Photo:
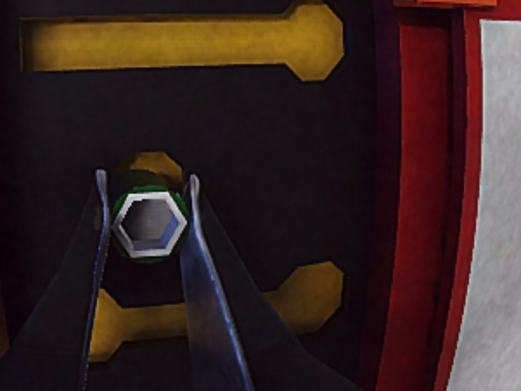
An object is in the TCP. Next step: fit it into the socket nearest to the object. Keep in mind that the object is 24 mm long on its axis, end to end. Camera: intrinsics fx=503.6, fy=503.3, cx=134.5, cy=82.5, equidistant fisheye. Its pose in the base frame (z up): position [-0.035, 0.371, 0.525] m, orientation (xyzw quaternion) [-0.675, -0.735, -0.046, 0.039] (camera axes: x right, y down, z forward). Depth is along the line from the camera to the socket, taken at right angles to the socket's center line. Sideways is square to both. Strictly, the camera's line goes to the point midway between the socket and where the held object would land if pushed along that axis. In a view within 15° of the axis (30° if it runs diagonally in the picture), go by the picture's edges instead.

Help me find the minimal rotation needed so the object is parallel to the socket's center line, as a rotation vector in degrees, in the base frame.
[0, 1, 0]
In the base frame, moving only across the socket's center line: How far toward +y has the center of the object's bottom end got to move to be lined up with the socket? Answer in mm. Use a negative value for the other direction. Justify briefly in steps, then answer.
Move to the right ≈ 4.6 mm, along [-0.55, 0.83, 0.00]
Move away from the viewer ≈ -2.0 mm, along [0.83, 0.55, 0.00]
y: 4.6 × 0.83 + -2.0 × 0.55 = 2.7 mm
Answer: 2.7
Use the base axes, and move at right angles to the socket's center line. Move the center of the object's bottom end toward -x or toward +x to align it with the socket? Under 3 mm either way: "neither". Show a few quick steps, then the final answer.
Move to the right ≈ 4.6 mm, along [-0.55, 0.83, 0.00]
Move away from the viewer ≈ -2.0 mm, along [0.83, 0.55, 0.00]
x: 4.6 × -0.55 + -2.0 × 0.83 = -4.2 mm
Answer: -x
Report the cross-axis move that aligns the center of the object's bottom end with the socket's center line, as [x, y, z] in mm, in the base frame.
[-4.2, 2.8, 0.0]
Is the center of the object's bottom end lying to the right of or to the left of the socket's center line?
left
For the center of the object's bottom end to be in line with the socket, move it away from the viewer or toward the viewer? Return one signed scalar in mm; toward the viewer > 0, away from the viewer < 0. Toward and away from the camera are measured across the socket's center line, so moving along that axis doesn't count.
2.0
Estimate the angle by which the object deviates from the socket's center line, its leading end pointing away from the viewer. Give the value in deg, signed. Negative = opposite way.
1
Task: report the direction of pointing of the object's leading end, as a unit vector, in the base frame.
[0.02, 0.00, -1.00]
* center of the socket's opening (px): [147, 190]
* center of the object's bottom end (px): [137, 203]
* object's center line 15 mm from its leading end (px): [144, 216]
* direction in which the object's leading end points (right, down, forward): [-0.12, 0.00, 0.99]
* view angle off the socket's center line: 15 deg
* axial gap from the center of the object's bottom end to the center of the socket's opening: 0.7 mm
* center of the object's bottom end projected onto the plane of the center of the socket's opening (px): [137, 203]
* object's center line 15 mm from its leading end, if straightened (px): [144, 217]
